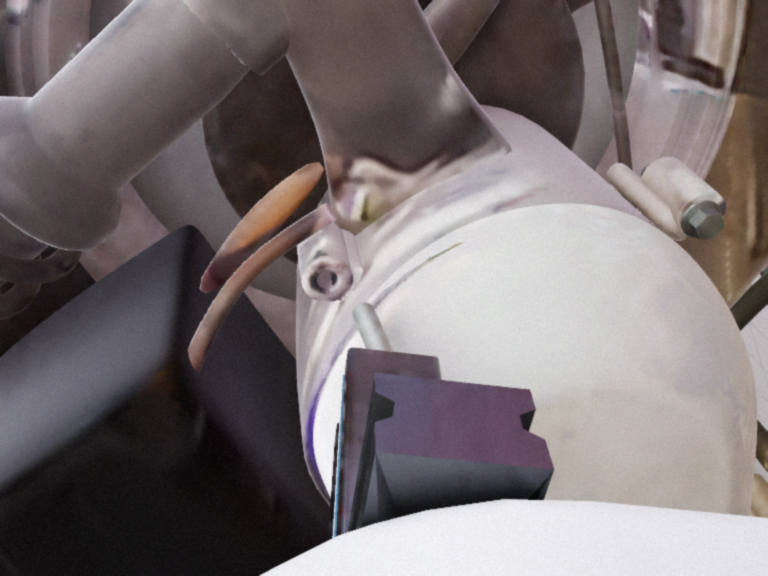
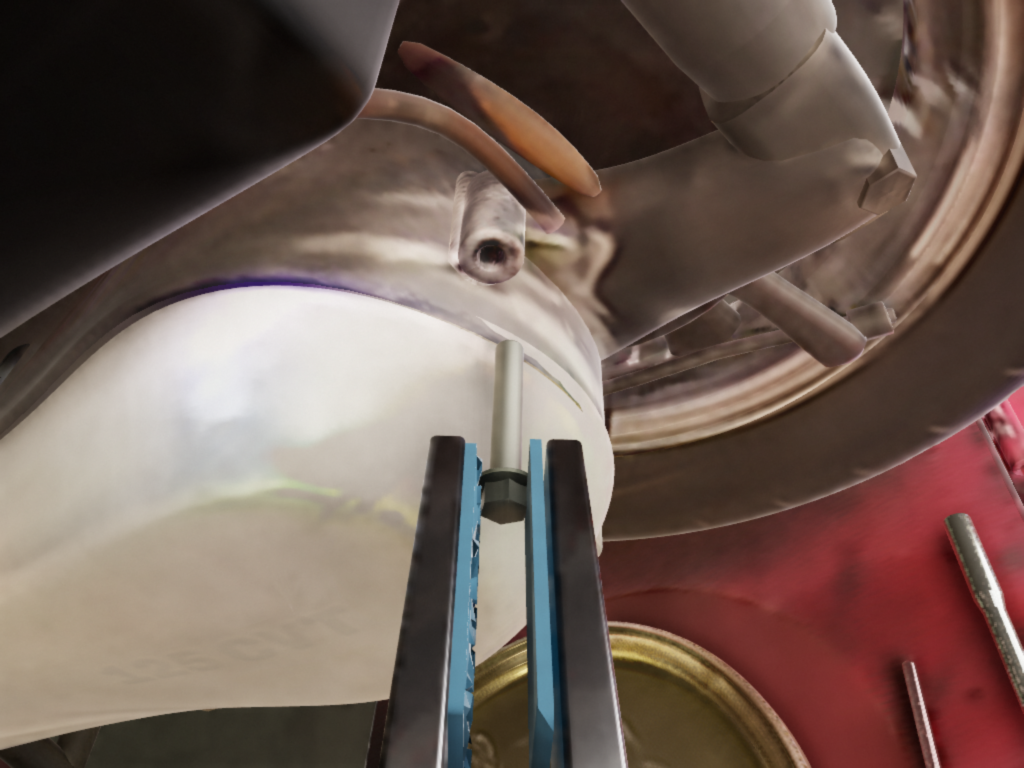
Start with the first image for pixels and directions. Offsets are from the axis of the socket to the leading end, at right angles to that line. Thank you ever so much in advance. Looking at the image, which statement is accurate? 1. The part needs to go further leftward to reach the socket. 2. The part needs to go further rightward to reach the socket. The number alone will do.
1
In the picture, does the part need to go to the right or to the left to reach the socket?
It needs to go to the left.
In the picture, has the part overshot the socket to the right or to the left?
It has overshot to the right.
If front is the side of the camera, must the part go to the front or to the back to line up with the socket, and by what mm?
To the back, 3.5 mm.
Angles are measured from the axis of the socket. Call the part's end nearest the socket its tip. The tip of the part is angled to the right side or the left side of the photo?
It is angled to the left side.
